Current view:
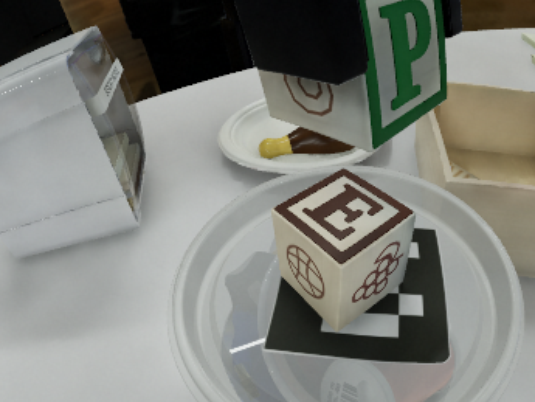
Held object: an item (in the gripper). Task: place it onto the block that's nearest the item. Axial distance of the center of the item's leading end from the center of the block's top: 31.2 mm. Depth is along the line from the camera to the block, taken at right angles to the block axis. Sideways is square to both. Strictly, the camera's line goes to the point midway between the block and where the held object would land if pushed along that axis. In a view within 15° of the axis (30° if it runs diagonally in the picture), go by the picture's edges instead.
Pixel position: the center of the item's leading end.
(359, 106)
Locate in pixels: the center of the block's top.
(343, 209)
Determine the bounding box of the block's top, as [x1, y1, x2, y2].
[268, 165, 418, 267]
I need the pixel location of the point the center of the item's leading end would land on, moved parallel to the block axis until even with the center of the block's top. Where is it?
(359, 214)
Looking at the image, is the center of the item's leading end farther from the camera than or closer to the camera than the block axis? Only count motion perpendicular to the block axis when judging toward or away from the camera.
closer
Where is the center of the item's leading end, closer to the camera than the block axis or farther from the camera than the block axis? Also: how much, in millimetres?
closer, 2.2 mm
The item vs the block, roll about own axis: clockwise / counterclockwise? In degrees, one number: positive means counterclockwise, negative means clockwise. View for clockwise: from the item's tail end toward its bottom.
3.1
